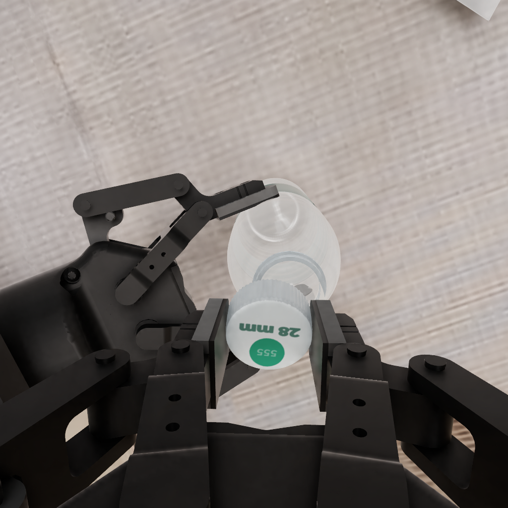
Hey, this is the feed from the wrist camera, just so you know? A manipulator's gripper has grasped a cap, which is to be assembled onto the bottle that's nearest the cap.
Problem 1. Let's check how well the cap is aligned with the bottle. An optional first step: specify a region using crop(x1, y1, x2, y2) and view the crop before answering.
crop(160, 240, 340, 420)
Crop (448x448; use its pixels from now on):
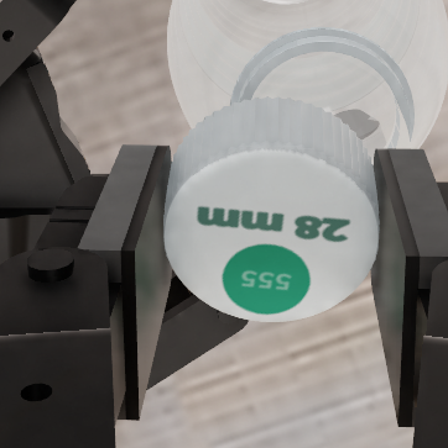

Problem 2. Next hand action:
Swing the cap's back end 3° right and 12° closer to the camera, pivoting on its leading end. Move the cap 9.2 mm right and 0.5 mm closer to the camera. Then push it straight on.

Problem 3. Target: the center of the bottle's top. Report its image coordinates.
(327,151)

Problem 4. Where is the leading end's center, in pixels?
(271,186)

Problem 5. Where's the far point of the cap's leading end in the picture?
(284,269)

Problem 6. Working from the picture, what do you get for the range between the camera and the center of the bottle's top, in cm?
17.3 cm

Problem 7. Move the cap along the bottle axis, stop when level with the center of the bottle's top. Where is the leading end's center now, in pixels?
(270,160)

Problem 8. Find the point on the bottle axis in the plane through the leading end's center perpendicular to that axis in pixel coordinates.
(332,176)

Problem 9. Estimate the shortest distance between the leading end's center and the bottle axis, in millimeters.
9.2 mm
